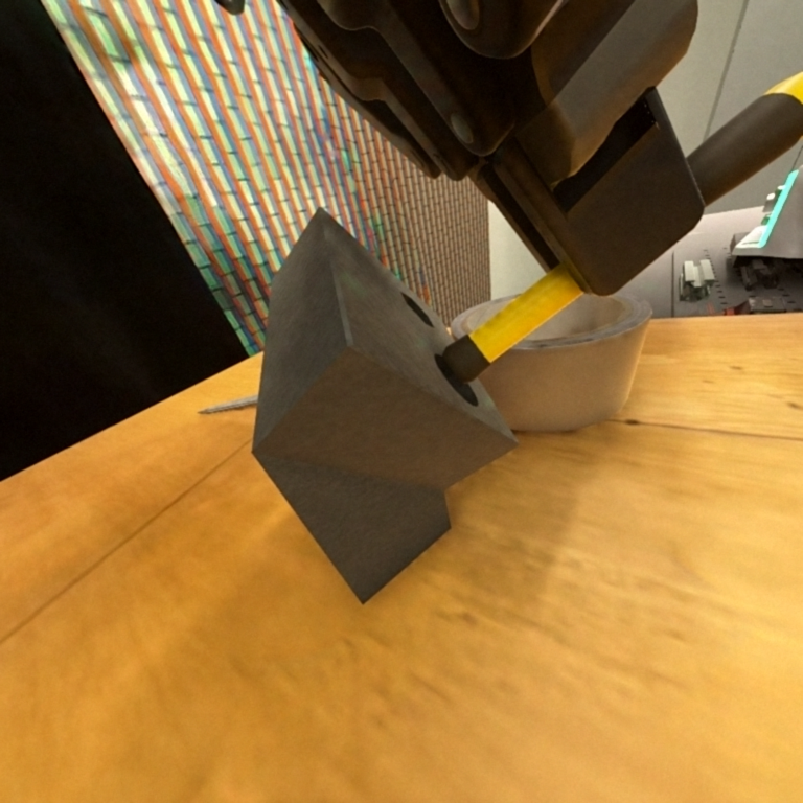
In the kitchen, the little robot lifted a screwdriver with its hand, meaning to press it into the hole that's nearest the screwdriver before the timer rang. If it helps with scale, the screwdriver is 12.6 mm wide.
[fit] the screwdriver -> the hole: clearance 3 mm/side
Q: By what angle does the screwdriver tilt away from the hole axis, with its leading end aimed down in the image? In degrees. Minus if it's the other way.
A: -2
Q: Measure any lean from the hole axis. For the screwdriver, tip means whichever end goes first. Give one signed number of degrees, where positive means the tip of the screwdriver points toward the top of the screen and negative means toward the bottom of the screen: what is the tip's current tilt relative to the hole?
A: 2
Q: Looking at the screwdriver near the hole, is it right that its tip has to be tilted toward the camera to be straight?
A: No
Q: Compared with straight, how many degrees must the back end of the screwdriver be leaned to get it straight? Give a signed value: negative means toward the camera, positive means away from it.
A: -4°
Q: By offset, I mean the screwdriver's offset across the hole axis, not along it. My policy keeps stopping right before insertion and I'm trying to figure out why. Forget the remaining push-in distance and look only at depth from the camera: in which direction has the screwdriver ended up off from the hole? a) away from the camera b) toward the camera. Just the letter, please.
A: a
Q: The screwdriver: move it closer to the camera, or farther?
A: Closer
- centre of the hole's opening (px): [456, 379]
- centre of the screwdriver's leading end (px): [453, 368]
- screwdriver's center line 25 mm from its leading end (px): [531, 308]
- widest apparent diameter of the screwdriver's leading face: 42 px
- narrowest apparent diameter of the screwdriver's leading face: 5 px
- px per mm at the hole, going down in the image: 3.6
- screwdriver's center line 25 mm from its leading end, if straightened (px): [530, 305]
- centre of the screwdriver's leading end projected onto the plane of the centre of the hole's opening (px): [452, 369]
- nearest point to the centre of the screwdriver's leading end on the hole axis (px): [458, 378]
